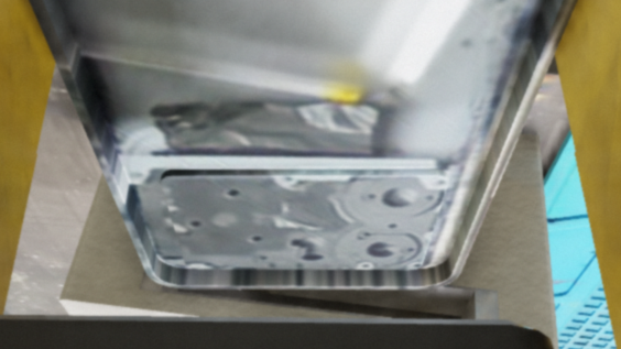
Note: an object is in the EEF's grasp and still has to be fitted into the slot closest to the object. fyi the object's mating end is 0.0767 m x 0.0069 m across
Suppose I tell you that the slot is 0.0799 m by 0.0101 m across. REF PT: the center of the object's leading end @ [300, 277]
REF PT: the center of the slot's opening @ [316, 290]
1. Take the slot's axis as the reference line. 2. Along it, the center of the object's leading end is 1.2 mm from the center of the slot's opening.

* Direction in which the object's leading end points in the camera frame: [0.04, 0.56, 0.83]

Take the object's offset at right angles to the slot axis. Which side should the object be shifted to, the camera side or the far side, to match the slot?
The camera side, 2.8 mm.

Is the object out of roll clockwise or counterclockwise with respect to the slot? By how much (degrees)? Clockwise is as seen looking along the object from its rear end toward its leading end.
7° counterclockwise

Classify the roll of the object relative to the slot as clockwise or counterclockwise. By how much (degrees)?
7° counterclockwise
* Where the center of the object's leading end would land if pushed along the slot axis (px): [300, 279]
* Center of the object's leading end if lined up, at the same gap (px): [316, 288]

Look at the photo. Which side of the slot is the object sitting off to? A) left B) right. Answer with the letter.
A

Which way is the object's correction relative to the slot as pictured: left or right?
Right
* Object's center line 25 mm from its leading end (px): [300, 228]
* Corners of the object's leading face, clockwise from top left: [171, 265], [432, 265], [435, 290], [168, 289]

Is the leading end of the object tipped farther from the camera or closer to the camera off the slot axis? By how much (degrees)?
1° closer

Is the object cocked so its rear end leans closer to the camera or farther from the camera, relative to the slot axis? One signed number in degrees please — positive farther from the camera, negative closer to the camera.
1
